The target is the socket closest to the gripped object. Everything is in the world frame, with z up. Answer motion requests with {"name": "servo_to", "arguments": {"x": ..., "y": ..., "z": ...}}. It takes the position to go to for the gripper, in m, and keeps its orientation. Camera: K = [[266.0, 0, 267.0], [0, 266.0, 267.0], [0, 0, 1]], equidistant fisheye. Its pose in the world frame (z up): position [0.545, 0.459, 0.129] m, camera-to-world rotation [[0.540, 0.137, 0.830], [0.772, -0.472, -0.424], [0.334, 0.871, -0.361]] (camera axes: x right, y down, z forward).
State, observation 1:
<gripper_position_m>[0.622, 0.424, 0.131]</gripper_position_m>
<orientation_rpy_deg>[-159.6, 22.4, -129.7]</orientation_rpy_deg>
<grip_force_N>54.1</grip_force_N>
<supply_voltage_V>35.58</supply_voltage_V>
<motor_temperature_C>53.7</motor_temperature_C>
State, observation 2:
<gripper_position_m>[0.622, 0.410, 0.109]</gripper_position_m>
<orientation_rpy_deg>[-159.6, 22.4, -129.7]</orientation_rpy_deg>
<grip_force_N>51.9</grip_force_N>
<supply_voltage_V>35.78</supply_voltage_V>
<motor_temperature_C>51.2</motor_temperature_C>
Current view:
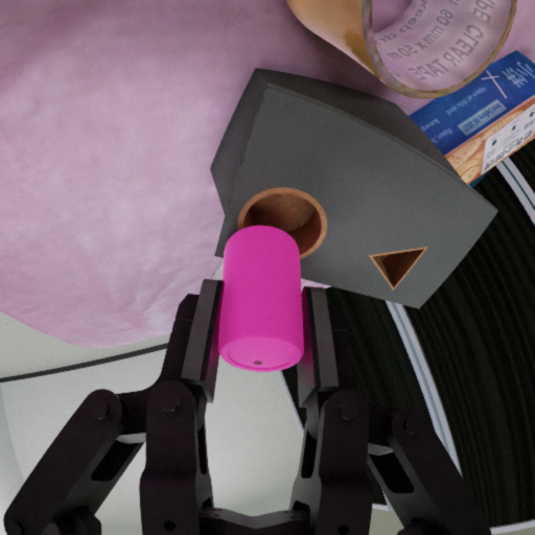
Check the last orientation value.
[-159.6, 22.4, -129.7]
